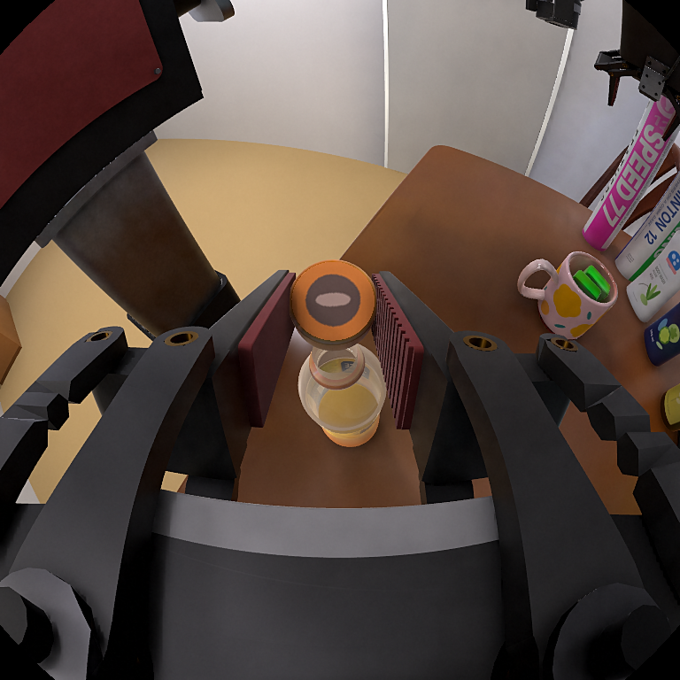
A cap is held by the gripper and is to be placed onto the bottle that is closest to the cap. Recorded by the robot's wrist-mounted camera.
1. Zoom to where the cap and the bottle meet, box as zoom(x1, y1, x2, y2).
zoom(260, 210, 480, 430)
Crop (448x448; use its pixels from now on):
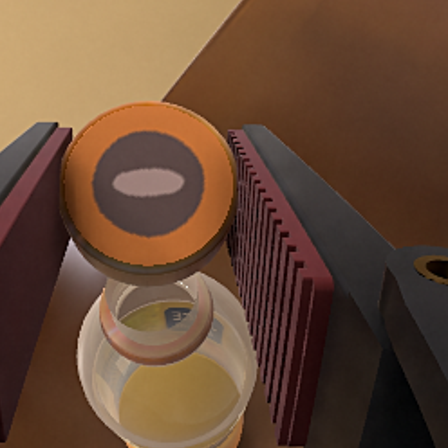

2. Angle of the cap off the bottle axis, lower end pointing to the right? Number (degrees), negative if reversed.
-2

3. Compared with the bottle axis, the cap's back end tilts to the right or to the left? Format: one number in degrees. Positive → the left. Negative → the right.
-2

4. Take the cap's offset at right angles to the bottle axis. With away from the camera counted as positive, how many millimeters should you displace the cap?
8.0 mm

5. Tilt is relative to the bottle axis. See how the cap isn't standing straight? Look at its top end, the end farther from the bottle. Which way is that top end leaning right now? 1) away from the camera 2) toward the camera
2

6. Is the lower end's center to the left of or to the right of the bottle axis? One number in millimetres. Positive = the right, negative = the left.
3.3

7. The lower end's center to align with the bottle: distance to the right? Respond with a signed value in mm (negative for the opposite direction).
-3.3
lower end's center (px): (148, 203)
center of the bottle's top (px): (154, 303)
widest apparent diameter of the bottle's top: 112 px
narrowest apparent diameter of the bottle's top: 102 px
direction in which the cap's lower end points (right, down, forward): [-0.02, 0.17, 0.98]
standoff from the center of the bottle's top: 67.8 mm
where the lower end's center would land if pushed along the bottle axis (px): (171, 326)
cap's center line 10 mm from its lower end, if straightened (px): (143, 174)
